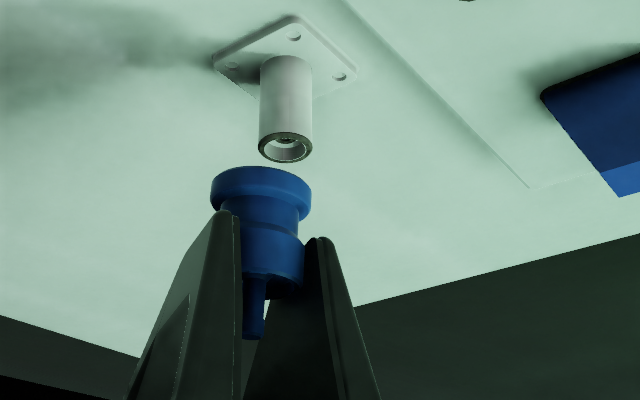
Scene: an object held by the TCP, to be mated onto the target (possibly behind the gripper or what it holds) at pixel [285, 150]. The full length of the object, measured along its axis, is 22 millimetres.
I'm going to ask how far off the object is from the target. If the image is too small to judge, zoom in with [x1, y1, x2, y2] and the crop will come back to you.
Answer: [50, 60, 390, 400]
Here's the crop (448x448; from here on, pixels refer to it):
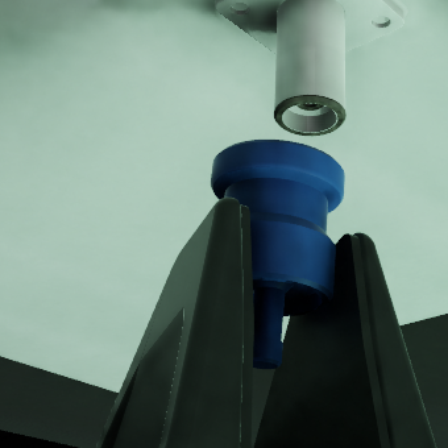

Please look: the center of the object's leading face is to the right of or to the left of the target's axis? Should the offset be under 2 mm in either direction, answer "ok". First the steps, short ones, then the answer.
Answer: Leading end at (279, 167), target at (309, 118)
Gap along the axis ≈ 8.1 mm
Pushed straight on, it lands at (281, 105)
Its miss has a component of 29.1 px to the left
Scale that way ≈ 8.72 px/mm
Offset = 29.1 / 8.72 = 3.3 mm
Answer: Left

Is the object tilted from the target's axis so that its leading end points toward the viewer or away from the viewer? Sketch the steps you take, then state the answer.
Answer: If it were straight, the object would be seen about 61° from end-on
It's seen about 65° from end-on
Its back end leans 65 - 61 = 4° away from the viewer, so its leading end points toward the viewer
Answer: Toward

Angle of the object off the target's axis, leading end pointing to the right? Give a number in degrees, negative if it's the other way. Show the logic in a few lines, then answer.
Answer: Leading end at (279, 167)
20 mm back along its center line: (264, 344)
If it were straight, that would be at (274, 340)
The difference has a component of 10.3 px to the left
At about 9.94 px/mm, that's 10.3 / 9.94 = 1.0 mm
Its back end leans asin(1.0 / 20) = 3° that way, so its leading end points to the right
Answer: 3

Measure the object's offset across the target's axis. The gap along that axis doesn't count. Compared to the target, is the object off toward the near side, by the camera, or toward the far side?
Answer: Toward the near side, 2.7 mm.

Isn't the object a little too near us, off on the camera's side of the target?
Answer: Yes
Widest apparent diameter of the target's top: 71 px
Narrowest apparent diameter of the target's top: 38 px
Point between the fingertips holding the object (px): (279, 248)
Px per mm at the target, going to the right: 8.6
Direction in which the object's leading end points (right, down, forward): [0.04, -0.91, 0.42]
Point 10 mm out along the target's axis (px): (309, 194)
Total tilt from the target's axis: 5°
